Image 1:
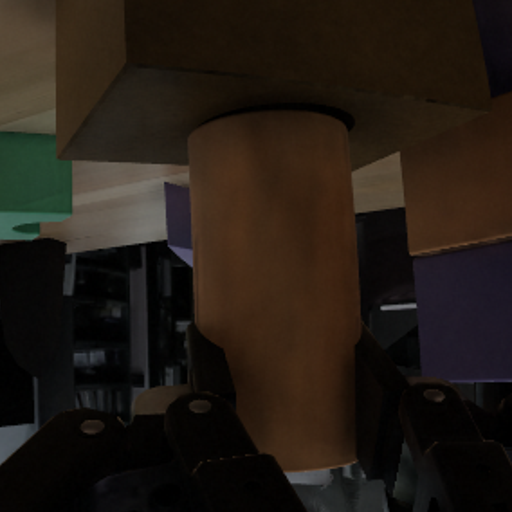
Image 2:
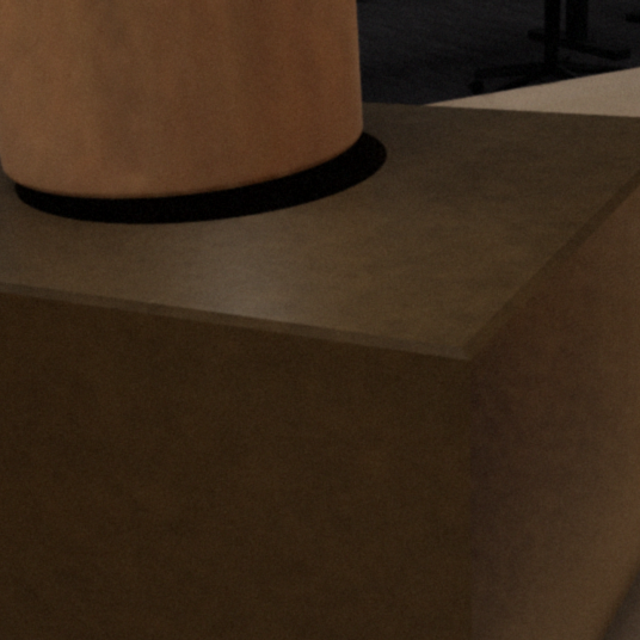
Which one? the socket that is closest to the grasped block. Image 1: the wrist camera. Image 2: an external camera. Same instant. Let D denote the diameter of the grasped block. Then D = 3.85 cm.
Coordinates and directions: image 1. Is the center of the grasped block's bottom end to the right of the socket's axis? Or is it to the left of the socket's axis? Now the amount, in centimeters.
Left, 0.18 cm
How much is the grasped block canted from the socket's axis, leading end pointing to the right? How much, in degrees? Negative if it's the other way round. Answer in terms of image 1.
1
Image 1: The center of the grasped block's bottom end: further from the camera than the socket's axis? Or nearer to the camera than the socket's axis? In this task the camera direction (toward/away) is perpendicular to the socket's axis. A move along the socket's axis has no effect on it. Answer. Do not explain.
Nearer
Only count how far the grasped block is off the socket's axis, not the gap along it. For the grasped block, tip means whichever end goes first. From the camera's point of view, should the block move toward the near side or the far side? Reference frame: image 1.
Toward the far side.
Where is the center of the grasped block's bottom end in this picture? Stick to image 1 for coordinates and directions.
x=267, y=134
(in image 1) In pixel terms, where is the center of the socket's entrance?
x=274, y=130
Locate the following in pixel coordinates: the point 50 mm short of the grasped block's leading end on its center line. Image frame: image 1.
x=278, y=348
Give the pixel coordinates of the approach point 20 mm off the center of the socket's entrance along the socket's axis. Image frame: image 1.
x=281, y=211
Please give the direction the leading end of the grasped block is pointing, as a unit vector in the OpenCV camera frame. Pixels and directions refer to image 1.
[-0.02, -0.99, 0.13]
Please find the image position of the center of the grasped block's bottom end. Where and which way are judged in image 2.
x=184, y=146
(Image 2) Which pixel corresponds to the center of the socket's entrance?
x=202, y=164
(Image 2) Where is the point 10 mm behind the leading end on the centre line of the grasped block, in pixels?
x=172, y=49
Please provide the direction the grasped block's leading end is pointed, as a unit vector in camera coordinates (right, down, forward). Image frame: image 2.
[0.08, 0.88, 0.47]
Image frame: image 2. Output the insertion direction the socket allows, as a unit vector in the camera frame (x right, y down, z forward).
[0.07, 0.88, 0.47]
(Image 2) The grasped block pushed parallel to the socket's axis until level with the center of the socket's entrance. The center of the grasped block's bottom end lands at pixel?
x=186, y=161
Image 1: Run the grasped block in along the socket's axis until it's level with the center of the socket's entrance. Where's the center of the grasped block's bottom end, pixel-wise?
x=266, y=128
